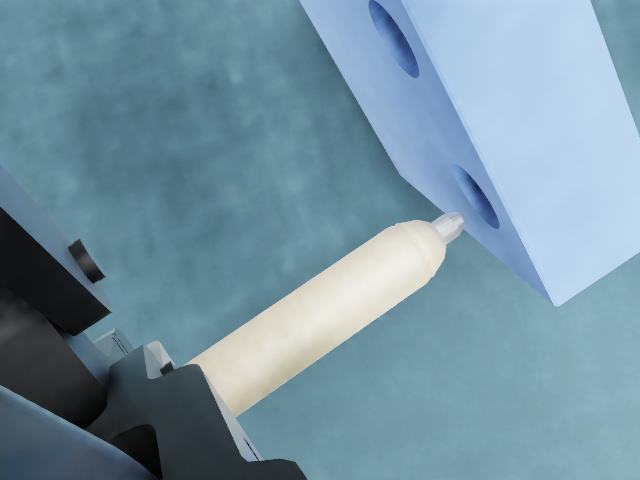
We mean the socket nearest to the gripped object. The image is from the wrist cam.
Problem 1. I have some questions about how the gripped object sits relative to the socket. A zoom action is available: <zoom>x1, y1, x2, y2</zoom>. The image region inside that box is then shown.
<zoom>260, 60, 560, 360</zoom>
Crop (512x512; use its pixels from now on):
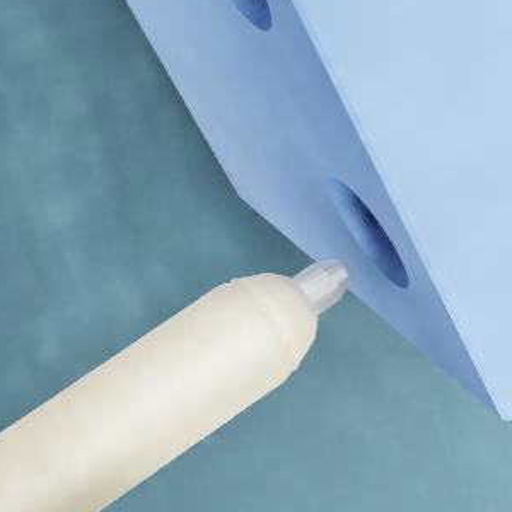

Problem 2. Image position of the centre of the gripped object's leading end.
(342, 270)

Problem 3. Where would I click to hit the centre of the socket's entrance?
(367, 232)

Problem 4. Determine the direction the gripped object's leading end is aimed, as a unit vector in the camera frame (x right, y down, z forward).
[0.82, -0.54, 0.19]

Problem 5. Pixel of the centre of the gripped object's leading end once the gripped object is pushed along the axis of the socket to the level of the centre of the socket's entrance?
(377, 246)

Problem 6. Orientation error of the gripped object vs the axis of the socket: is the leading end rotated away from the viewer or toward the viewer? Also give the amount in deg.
away, 11°

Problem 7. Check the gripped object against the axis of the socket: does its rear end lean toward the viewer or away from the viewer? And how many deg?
toward, 11°
